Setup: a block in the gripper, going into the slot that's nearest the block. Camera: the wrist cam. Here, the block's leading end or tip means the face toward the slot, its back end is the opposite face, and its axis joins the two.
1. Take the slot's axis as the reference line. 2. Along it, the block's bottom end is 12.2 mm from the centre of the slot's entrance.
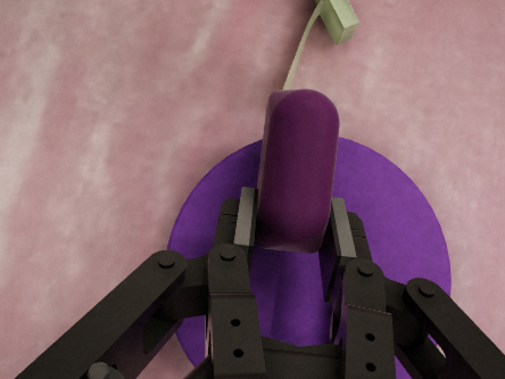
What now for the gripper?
Tilt the block's back end 5° up in the image, pivoting on its leading end. Shift the block 10 mm right and 42 mm down in the image. Then slide it straight in.
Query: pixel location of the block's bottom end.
(290, 175)
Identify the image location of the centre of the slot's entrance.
(309, 272)
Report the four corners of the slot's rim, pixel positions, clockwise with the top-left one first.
(286, 196), (348, 204), (334, 351), (269, 343)
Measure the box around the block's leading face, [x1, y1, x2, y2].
[250, 99, 329, 252]
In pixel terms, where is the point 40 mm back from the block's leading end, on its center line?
(302, 163)
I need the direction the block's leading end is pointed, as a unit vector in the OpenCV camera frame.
[-0.03, 0.08, 1.00]
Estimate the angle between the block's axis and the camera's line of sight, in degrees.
9°
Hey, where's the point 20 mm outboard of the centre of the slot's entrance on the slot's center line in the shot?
(317, 273)
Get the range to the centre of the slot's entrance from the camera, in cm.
21.2 cm
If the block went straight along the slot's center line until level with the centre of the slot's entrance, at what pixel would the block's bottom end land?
(287, 180)
